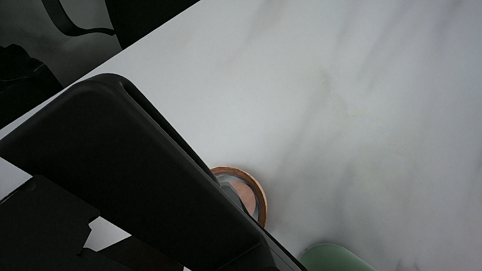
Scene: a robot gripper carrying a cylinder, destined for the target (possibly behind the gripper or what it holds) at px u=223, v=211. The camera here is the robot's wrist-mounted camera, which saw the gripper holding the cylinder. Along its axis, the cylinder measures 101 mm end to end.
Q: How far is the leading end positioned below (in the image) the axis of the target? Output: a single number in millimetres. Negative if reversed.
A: -10
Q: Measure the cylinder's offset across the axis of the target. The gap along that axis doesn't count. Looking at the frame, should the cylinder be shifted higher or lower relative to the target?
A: Lower
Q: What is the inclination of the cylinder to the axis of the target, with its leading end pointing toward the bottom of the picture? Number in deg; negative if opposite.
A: -1
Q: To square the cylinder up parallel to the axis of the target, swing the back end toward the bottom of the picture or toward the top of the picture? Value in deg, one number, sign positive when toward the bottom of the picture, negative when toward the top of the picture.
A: -1
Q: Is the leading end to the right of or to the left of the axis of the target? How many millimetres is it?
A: 14 mm right
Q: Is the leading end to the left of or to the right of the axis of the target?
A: Right
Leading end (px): (235, 202)
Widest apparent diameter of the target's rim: 75 px
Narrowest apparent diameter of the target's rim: 70 px
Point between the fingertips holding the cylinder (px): (203, 203)
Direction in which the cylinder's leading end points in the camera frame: [0.22, 0.18, 0.96]
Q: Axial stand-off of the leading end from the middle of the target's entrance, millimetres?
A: Hard to tell when looking along the axis: about 0 to 8 mm. A look from the side would settle it.
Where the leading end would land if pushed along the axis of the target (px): (236, 201)
